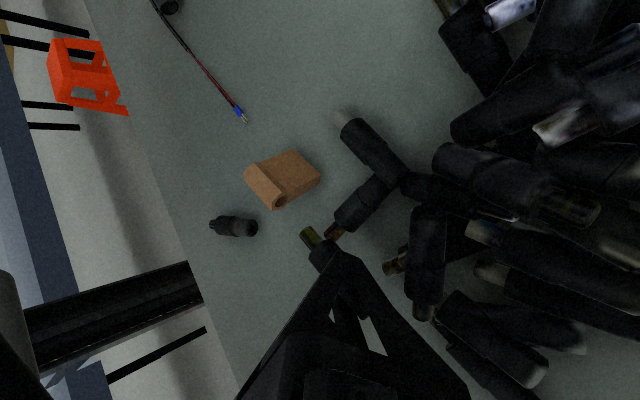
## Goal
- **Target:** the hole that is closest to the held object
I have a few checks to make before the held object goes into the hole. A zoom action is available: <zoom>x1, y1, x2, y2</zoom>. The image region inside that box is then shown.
<zoom>230, 190, 350, 310</zoom>
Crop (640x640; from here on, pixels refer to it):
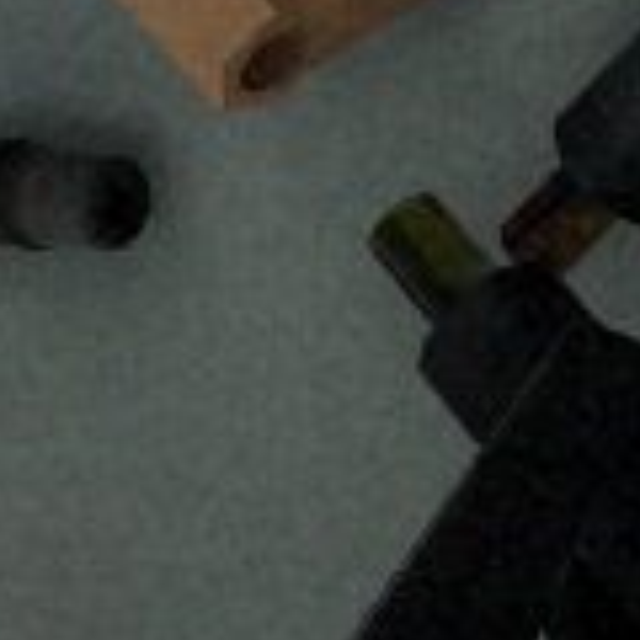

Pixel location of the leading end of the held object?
(399, 220)

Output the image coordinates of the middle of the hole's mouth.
(274, 60)

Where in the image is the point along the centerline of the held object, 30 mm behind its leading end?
(578, 429)

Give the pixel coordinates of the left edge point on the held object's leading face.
(366, 248)

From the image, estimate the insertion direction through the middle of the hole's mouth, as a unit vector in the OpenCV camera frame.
[-0.65, -0.64, 0.41]

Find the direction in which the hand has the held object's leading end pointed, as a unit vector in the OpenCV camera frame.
[-0.62, -0.66, 0.42]

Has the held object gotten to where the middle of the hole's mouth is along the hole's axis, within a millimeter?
No

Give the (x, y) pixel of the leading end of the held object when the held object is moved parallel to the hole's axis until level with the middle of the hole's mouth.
(255, 63)
